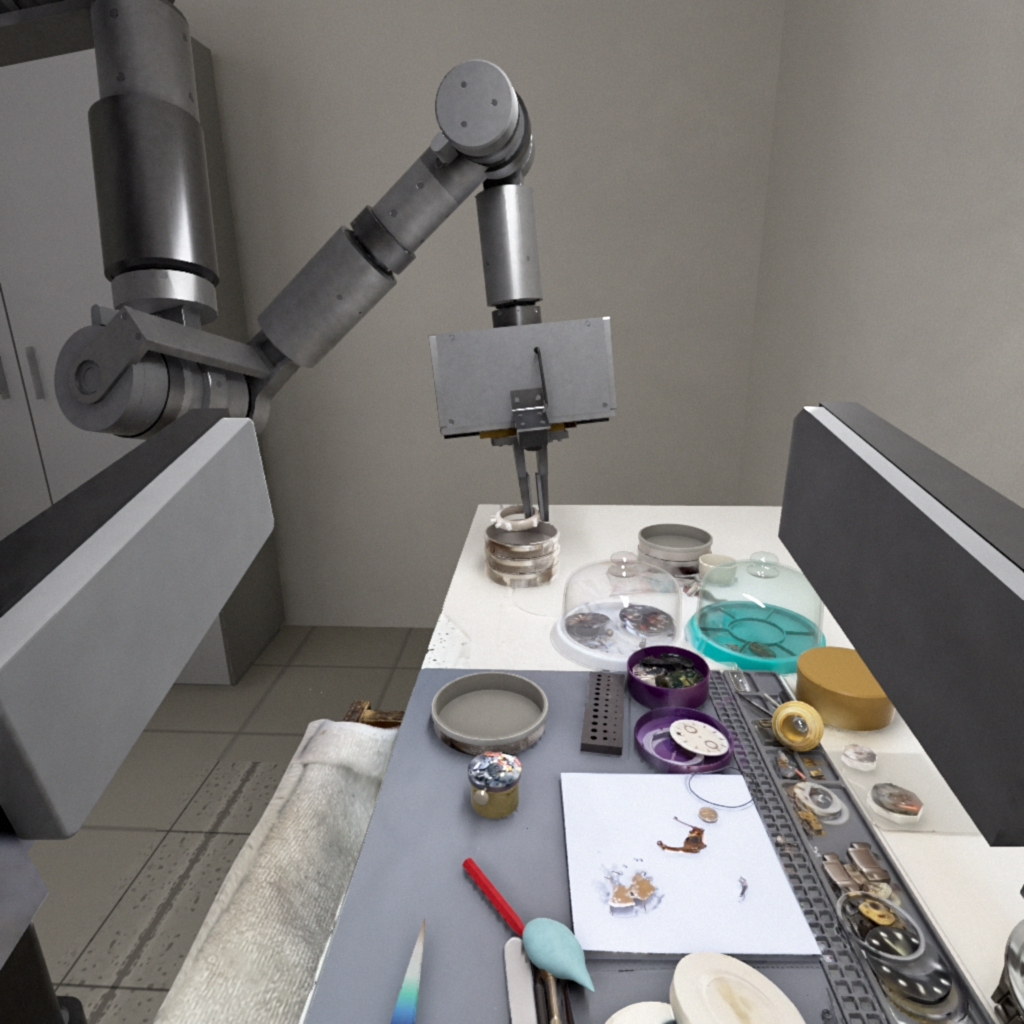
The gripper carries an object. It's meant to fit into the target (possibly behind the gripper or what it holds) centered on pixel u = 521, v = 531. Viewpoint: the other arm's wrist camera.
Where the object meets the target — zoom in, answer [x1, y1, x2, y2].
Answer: [440, 450, 590, 600]
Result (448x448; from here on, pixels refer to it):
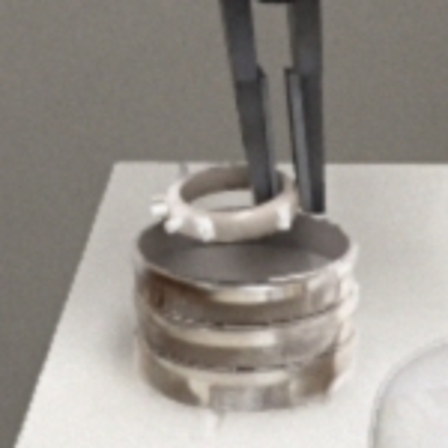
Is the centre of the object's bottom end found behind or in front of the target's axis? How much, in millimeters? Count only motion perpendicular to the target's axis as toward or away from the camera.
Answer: Can't tell exactly from this view: probably between 2.0 mm in front and 10.0 mm behind. A closer look or another angle would help.
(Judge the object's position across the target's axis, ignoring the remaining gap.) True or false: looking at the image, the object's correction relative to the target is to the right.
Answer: True
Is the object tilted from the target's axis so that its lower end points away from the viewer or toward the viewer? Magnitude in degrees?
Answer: Away, 5°
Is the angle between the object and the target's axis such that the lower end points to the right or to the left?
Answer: Right
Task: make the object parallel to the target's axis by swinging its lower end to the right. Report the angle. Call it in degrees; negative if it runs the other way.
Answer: -4
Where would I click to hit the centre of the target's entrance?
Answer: (243, 242)
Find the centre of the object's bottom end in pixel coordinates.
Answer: (233, 215)
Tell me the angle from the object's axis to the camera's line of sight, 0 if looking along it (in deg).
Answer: 66°
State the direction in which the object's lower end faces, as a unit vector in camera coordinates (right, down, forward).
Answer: [0.08, 0.91, 0.40]
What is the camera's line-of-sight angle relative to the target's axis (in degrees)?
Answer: 70°
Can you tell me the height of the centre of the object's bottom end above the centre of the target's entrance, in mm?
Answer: 7.9 mm
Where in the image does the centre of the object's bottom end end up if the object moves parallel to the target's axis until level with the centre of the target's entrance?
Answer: (233, 240)
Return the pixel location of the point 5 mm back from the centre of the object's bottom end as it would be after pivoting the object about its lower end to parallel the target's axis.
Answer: (233, 199)
